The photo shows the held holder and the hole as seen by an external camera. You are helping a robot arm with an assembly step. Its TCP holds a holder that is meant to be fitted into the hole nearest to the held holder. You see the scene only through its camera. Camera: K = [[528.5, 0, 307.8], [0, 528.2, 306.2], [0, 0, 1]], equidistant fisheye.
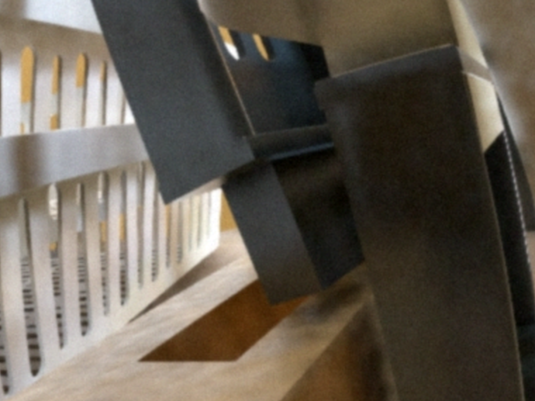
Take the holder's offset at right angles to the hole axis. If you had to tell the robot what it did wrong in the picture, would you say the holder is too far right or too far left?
I'd say it's too far right.
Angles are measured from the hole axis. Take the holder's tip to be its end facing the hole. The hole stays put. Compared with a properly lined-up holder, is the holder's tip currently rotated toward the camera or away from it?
The tip is rotated 7° toward the camera.
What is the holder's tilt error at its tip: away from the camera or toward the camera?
The tip is off by 7° toward the camera.
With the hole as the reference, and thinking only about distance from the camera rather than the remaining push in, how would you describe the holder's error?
Closer to the camera than the target
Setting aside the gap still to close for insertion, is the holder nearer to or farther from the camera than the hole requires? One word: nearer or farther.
nearer
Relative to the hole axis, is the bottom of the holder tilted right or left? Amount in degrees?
9° right
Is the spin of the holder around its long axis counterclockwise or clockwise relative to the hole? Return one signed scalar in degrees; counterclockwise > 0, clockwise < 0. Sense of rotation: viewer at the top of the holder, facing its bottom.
-4
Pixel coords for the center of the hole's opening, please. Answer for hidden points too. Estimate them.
(278, 287)
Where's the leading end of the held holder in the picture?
(353, 258)
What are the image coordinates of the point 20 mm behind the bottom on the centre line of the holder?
(308, 144)
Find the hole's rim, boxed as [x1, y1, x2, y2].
[136, 239, 374, 361]
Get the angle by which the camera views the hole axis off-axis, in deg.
75
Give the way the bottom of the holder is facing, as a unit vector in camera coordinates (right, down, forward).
[0.37, 0.91, 0.18]
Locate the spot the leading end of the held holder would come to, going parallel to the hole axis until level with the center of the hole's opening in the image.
(356, 274)
